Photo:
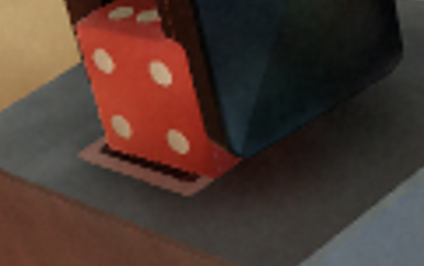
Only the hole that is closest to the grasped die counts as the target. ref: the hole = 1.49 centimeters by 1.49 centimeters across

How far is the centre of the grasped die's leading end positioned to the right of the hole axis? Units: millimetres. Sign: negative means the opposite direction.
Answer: 1

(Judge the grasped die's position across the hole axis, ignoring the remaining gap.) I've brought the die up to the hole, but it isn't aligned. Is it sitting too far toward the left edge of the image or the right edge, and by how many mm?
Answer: The right edge, 1 mm

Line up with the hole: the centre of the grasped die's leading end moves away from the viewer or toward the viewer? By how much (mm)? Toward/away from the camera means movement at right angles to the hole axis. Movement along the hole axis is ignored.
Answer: 2 mm away

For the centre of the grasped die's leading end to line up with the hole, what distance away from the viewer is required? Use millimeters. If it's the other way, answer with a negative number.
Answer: 2

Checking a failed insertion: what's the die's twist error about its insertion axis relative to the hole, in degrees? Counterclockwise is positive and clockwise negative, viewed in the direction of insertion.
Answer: 7°

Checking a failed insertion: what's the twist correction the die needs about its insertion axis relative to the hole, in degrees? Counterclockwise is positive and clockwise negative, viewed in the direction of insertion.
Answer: -7°

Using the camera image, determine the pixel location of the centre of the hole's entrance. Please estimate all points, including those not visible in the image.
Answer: (195, 129)

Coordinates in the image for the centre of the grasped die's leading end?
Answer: (206, 128)

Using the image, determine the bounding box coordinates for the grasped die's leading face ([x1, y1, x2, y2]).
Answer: [106, 81, 308, 183]

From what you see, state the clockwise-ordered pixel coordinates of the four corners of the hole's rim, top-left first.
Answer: (95, 151), (199, 82), (299, 106), (190, 183)

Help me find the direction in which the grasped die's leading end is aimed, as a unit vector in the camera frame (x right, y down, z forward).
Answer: [0.26, 0.90, 0.35]

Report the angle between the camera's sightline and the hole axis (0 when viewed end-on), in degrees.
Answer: 63

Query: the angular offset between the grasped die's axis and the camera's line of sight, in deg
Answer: 60

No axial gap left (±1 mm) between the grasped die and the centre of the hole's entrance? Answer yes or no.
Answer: yes

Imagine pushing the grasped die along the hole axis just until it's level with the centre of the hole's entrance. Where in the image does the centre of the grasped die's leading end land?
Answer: (209, 136)
